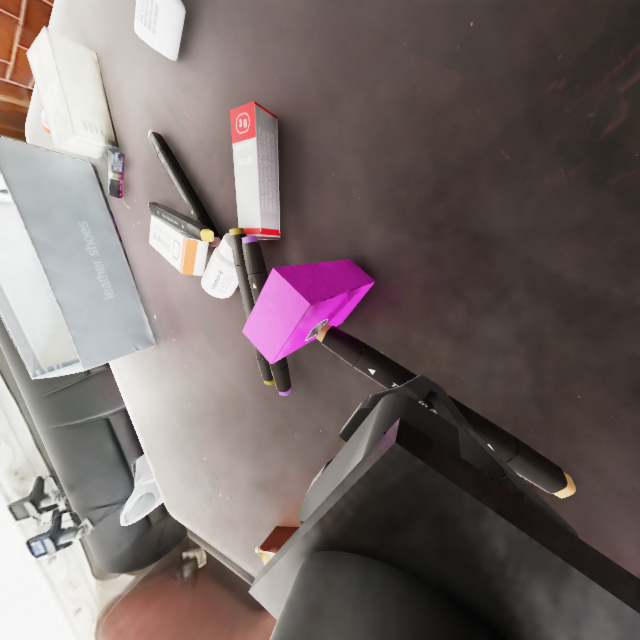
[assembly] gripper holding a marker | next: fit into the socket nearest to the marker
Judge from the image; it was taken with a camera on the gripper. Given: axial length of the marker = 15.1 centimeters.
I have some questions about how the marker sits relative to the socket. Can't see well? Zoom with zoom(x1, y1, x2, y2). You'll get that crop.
zoom(280, 280, 400, 400)
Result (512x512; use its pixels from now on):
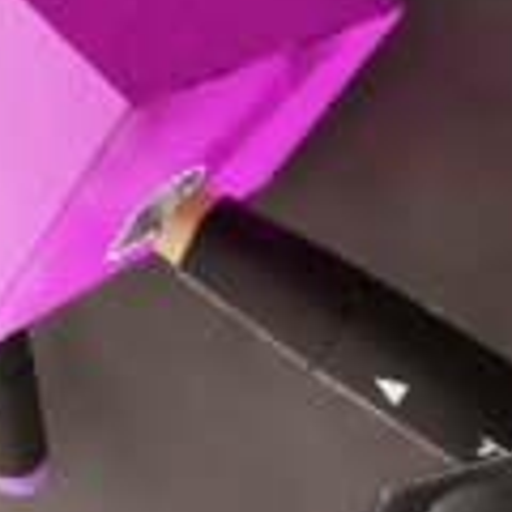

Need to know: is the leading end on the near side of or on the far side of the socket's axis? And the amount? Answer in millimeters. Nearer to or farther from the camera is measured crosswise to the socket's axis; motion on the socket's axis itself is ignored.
Unclear from this view: probably between 4.0 mm to the near side and 9.0 mm to the far side. A closer look or another angle would help.
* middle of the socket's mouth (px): (156,212)
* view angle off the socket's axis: 78°
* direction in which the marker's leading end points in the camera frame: [-0.82, -0.52, 0.23]
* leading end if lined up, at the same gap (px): (164,220)
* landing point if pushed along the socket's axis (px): (166,206)
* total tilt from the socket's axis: 12°
